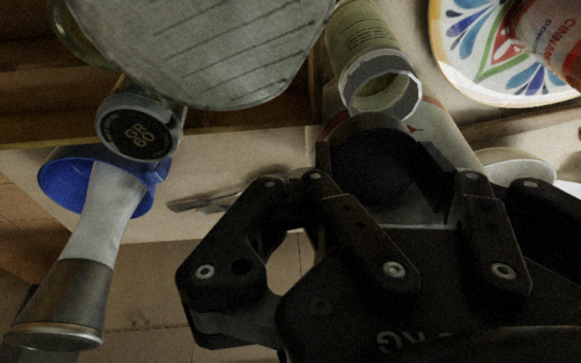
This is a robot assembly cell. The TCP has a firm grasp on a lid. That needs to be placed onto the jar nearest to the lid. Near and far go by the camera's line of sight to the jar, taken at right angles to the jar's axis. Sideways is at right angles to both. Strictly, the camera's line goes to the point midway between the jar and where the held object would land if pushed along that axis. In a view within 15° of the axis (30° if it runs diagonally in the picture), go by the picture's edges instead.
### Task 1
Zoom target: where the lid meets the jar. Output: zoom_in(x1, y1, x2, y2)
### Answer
zoom_in(240, 30, 480, 270)
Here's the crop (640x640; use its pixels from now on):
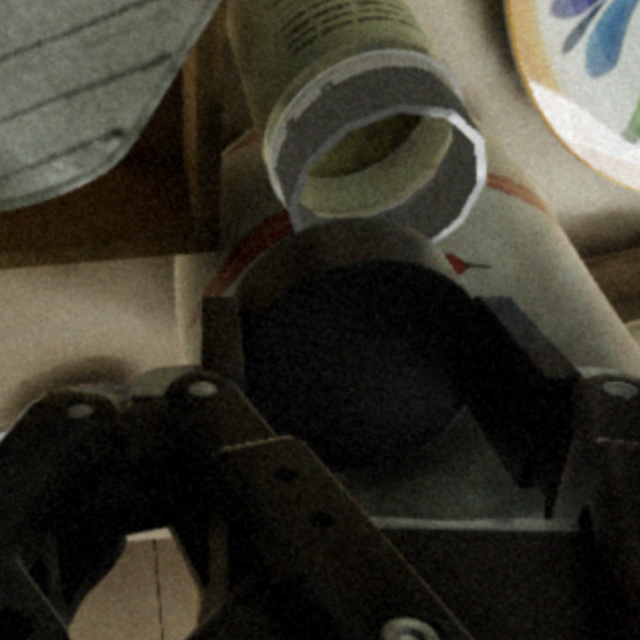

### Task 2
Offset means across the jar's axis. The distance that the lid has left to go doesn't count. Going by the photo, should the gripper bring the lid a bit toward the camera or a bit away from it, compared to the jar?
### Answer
A bit toward the camera, 5.6 mm.

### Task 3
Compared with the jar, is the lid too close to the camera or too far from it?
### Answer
Too far

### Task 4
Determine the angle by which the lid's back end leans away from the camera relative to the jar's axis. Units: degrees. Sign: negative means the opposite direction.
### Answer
-15.0

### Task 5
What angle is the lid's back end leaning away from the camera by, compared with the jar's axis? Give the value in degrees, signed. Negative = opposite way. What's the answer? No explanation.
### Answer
-15.0

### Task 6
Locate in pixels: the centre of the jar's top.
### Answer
(387, 195)

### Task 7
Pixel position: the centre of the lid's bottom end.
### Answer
(338, 327)

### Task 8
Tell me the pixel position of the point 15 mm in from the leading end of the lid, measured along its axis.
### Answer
(353, 364)

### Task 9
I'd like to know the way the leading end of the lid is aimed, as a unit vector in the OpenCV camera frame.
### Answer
[0.01, -0.57, 0.82]

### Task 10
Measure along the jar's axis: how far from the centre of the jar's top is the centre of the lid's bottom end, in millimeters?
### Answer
27.1 mm

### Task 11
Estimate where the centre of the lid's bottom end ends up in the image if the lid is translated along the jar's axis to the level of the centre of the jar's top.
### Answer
(313, 246)
